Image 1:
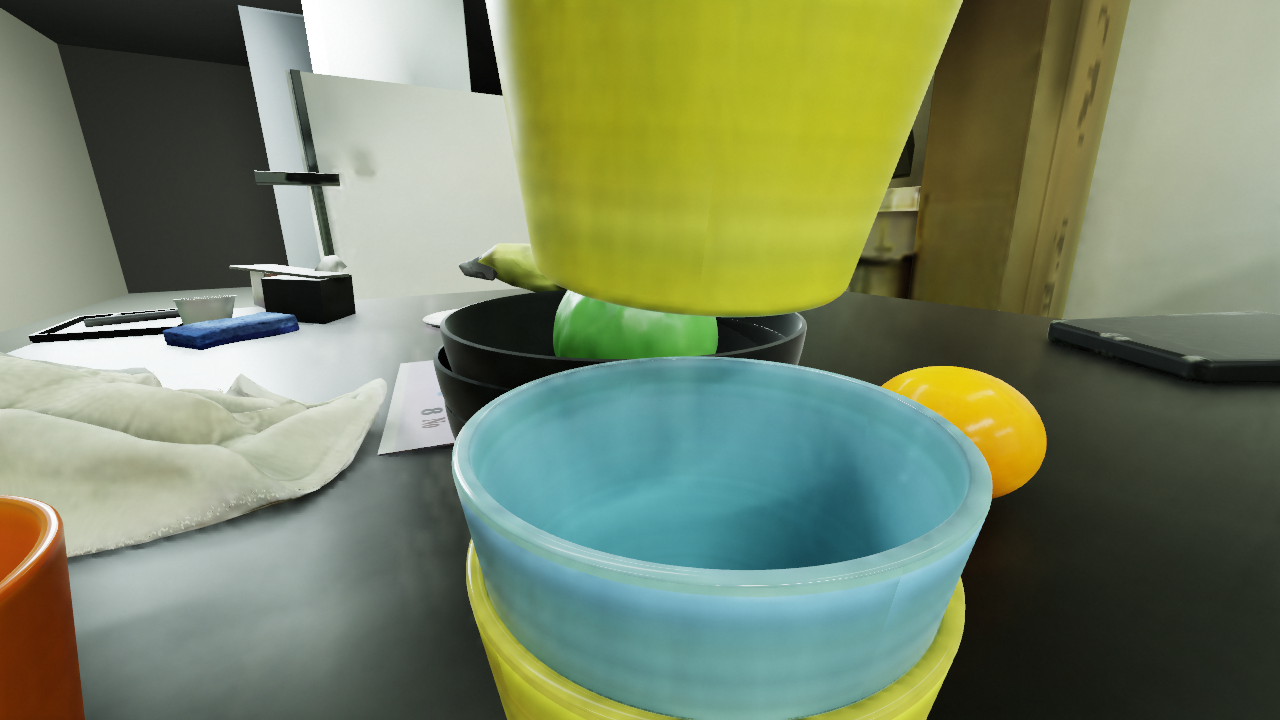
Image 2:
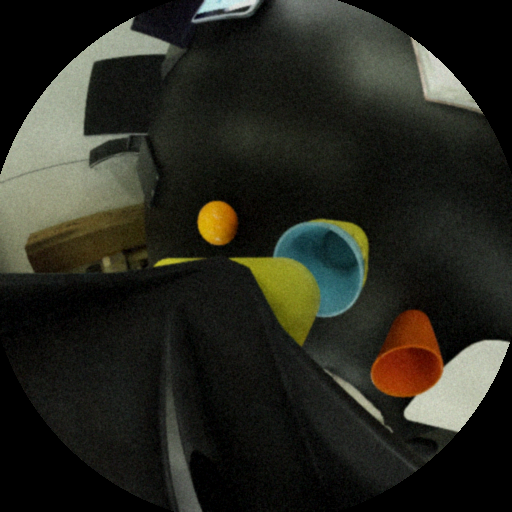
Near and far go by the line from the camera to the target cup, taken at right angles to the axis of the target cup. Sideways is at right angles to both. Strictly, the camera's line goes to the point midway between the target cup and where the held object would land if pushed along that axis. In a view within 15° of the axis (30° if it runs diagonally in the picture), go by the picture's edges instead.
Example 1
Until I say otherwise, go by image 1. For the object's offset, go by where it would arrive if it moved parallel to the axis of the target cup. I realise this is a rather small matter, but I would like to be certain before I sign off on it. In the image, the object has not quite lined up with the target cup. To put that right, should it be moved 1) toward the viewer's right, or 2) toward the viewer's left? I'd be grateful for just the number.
1
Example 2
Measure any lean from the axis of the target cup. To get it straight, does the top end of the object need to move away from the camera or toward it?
Away
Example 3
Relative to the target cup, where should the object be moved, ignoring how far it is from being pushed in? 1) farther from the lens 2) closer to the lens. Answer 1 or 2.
2
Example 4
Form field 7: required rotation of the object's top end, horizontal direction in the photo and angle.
Left, 5°
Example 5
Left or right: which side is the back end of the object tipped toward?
Right
